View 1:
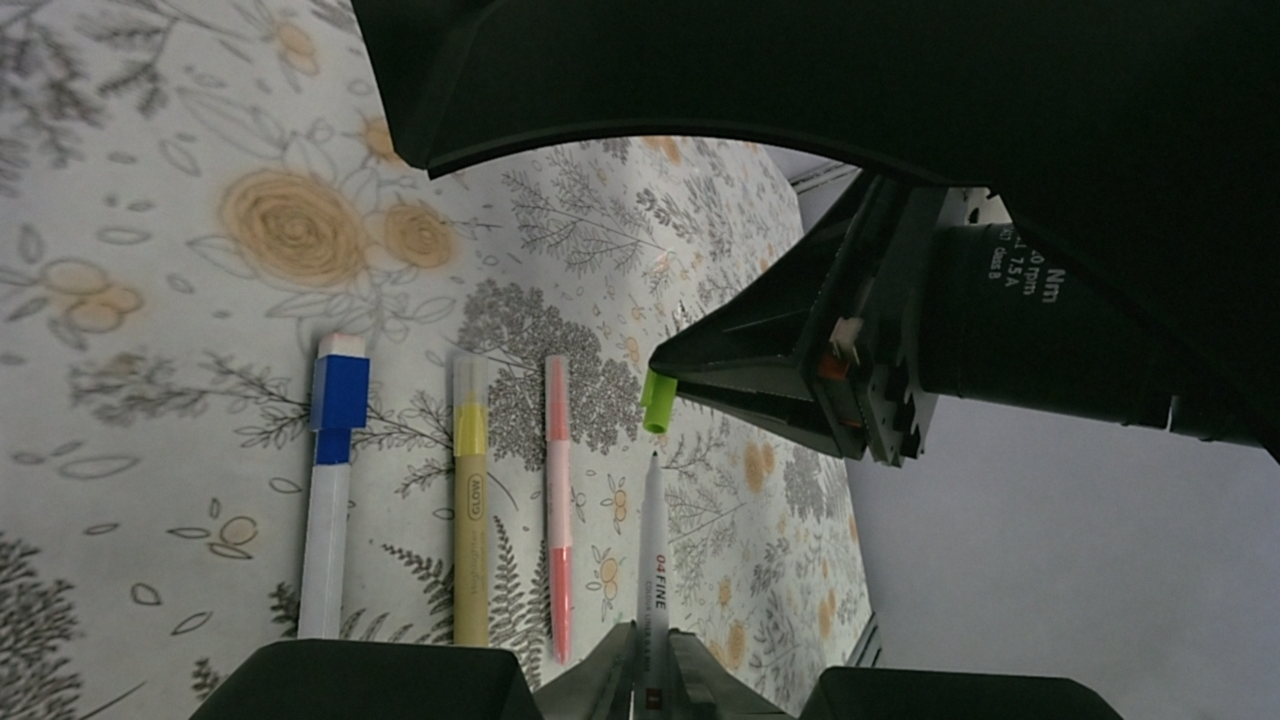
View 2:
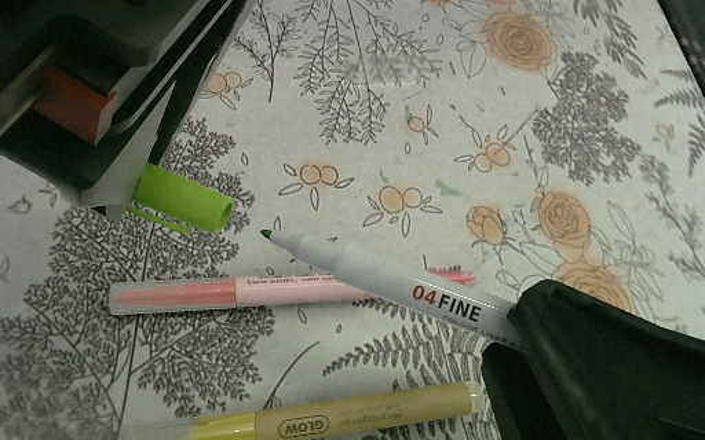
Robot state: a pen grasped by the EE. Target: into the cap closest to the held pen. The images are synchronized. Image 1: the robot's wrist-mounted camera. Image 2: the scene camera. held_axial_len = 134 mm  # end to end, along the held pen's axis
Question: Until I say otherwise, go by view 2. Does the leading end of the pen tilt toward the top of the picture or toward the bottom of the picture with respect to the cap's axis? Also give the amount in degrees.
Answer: down, 2°

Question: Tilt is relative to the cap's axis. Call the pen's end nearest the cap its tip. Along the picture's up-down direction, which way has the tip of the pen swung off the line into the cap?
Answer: Downward

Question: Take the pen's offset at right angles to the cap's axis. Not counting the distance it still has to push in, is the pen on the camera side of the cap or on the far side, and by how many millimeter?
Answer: On the camera side, 3 mm.

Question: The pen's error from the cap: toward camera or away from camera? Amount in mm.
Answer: Toward camera, 3 mm.

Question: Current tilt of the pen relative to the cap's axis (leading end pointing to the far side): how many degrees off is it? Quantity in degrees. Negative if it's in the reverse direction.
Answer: 13

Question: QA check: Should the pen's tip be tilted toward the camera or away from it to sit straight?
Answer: The tip should be tilted 13° toward the camera.
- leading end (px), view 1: [655, 450]
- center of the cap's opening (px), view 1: [654, 428]
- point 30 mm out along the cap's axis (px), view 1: [640, 496]
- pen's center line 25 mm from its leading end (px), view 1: [654, 508]
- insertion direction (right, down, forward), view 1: [0.21, -0.80, 0.56]
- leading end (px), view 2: [260, 231]
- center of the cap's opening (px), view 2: [224, 216]
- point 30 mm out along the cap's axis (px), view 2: [324, 259]
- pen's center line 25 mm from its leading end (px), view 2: [346, 263]
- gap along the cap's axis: 11 mm
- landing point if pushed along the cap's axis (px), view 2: [221, 214]
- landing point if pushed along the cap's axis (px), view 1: [660, 426]
